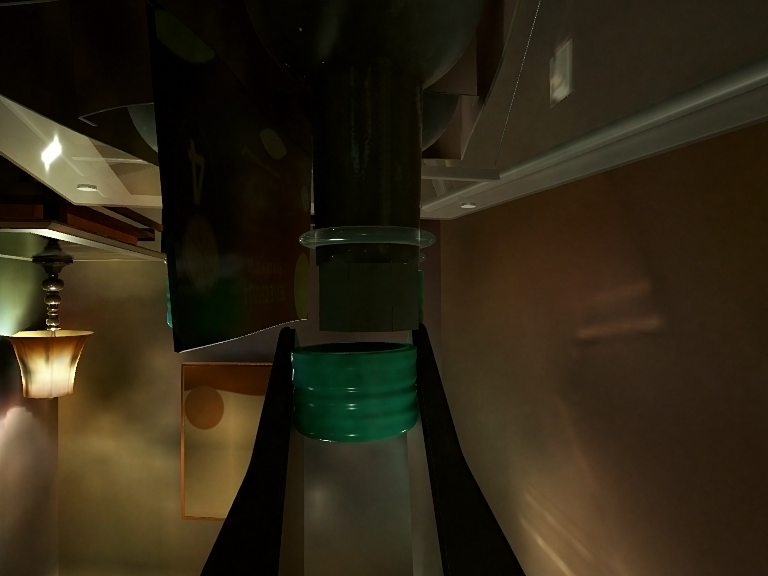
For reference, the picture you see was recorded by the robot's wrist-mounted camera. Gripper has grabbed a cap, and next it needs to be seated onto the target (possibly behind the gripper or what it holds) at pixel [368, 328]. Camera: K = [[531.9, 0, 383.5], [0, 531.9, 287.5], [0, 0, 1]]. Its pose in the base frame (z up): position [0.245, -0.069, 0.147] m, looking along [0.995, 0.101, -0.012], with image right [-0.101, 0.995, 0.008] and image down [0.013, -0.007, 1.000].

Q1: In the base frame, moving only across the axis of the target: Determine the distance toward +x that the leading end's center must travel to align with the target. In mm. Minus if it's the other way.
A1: -4.0
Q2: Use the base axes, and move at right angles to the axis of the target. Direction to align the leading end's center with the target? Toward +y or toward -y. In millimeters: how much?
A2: +y, 2.6 mm
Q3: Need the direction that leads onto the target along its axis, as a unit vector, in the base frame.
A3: [0.00, 0.00, -1.00]
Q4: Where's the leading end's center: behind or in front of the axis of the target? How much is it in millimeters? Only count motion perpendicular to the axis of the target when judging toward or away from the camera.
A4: Unclear from this view: probably between 3.0 mm in front and 10.0 mm behind. I'd look again from closer, or from another side.
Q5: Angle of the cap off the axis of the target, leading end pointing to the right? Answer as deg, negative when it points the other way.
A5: -1
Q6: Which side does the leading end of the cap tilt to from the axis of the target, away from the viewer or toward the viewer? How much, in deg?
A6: 0°
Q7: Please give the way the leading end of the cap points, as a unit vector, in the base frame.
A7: [0.01, -0.02, -1.00]
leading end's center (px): (354,346)
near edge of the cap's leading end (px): (353,353)
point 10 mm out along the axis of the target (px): (368,379)
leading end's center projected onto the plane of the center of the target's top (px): (353,327)
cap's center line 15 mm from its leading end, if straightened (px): (354,420)
